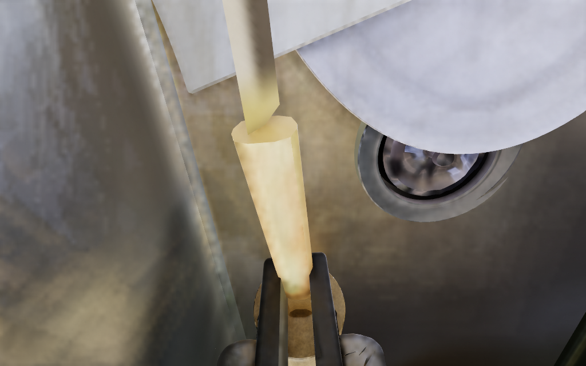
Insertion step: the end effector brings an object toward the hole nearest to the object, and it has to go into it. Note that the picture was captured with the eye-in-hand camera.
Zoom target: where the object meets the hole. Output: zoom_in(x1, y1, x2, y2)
zoom_in(200, 196, 370, 366)
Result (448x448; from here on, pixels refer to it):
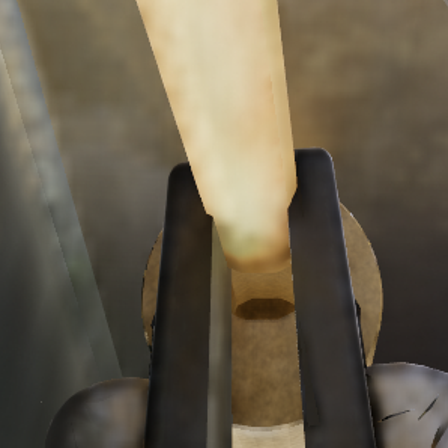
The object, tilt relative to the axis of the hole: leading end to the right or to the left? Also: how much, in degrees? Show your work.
Leading end at (259, 238)
30 mm back along its center line: (241, 127)
If it were straight, that would be at (244, 131)
The difference has a component of 2.4 px to the left
At about 8.52 px/mm, that's 2.4 / 8.52 = 0.3 mm
Its tail end leans asin(0.3 / 30) = 1° that way, so its leading end points to the right
So: 1 deg right
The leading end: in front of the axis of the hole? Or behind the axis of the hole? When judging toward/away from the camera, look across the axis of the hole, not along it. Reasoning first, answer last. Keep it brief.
Leading end at (259, 238), hole at (260, 282)
Gap along the axis ≈ 27.1 mm
Pushed straight in, it lands at (268, 301)
Its miss has a component of 20.0 px toward the viewer
Scale that way ≈ 5.87 px/mm
Offset = 20.0 / 5.87 = 3.4 mm
So: In front
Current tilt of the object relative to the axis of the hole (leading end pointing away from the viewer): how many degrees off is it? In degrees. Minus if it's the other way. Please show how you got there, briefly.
If it were straight, the object would be seen about 23° from end-on
It's seen about 24° from end-on
Its tail end leans 24 - 23 = 1° away from the viewer, so its leading end points toward the viewer
So: -1
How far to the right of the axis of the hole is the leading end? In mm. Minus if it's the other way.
1.0
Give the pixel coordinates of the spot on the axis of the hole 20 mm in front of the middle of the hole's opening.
(252, 236)
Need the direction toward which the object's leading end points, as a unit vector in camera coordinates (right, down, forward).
[0.09, 0.73, 0.68]
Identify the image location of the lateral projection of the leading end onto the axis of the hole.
(249, 217)
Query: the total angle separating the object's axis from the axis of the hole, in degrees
1
